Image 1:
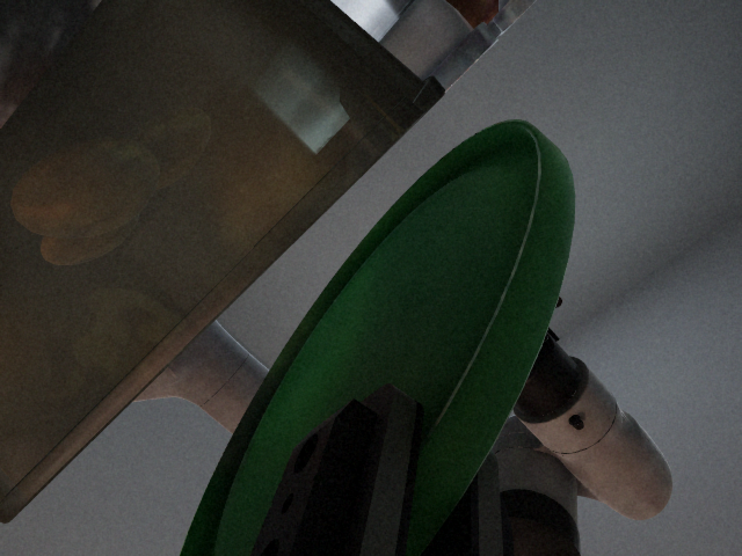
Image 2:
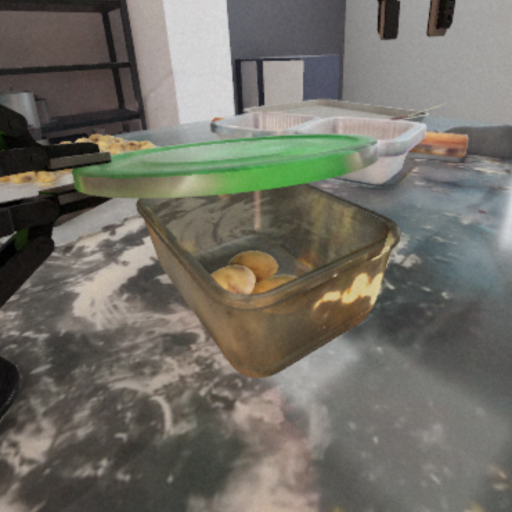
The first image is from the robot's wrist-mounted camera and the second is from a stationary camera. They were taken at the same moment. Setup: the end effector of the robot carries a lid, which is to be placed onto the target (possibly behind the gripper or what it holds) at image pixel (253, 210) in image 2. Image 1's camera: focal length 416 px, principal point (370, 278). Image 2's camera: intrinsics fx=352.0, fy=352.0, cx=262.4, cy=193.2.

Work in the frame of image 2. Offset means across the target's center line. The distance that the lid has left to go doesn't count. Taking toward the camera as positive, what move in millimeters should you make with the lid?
3.7 mm

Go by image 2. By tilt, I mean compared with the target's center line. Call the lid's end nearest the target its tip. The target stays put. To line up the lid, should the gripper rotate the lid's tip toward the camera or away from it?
Rotate the tip 9° away from the camera.

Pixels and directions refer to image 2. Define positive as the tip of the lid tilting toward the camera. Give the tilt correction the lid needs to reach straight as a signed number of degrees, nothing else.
-9

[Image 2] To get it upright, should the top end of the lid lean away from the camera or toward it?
toward

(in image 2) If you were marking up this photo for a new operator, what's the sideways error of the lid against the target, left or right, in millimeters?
Left, 13.1 mm

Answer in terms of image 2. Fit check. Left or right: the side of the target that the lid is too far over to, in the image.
Left

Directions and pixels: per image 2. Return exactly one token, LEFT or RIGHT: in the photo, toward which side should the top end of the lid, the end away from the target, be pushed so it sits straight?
RIGHT

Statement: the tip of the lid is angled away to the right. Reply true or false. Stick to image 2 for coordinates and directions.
true
